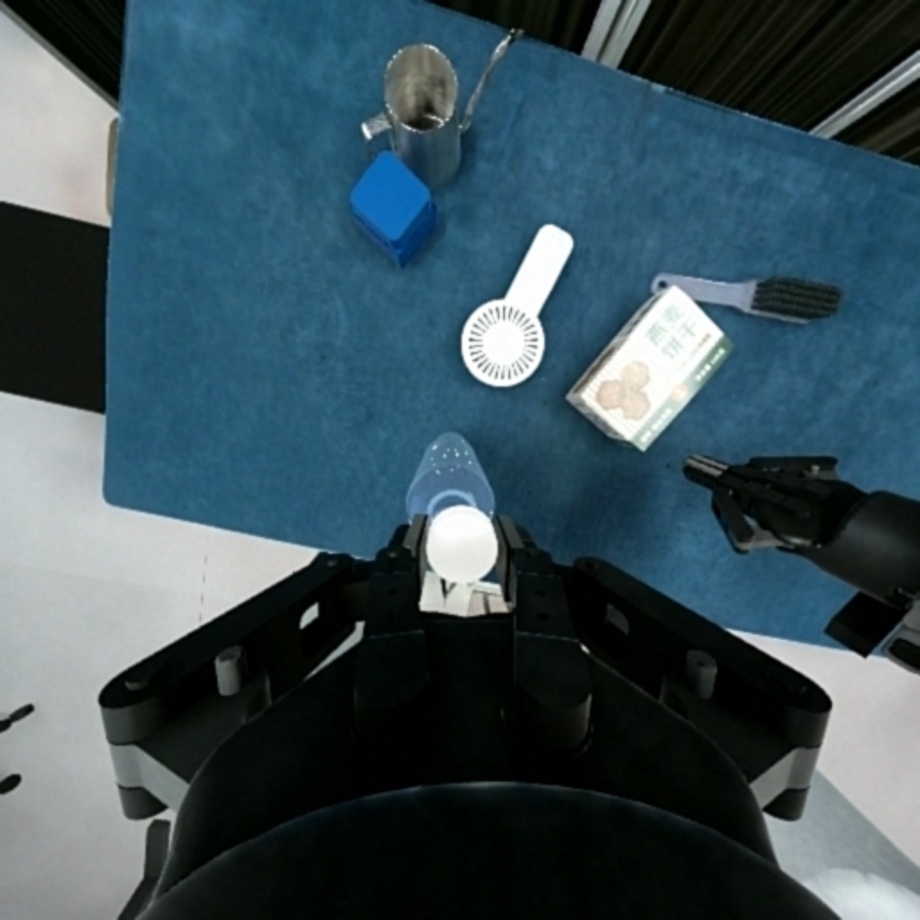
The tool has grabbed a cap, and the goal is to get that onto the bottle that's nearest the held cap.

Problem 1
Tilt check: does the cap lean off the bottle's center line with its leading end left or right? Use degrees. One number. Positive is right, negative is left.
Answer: 0
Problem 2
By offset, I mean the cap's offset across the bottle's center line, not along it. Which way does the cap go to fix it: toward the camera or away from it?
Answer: Away from the camera, 5 mm.
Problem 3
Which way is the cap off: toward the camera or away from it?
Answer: Toward the camera, 5 mm.
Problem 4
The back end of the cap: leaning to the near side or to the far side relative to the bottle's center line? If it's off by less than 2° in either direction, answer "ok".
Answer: Near side
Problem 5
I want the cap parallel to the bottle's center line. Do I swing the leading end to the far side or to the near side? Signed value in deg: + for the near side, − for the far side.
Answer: 6
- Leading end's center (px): (461, 538)
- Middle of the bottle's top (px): (452, 515)
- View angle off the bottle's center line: 20°
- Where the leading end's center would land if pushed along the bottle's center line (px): (458, 508)
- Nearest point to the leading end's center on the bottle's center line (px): (453, 548)
